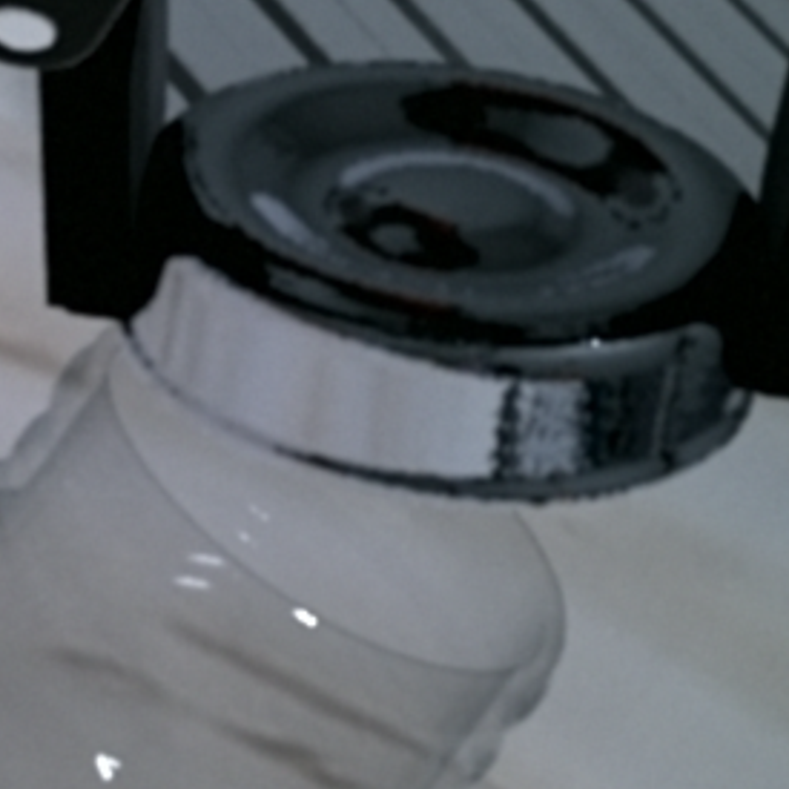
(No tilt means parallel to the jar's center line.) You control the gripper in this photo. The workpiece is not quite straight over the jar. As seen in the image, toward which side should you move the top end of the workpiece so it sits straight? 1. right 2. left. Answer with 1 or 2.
1
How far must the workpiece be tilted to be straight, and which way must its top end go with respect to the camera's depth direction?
9 degrees, top end away from the camera
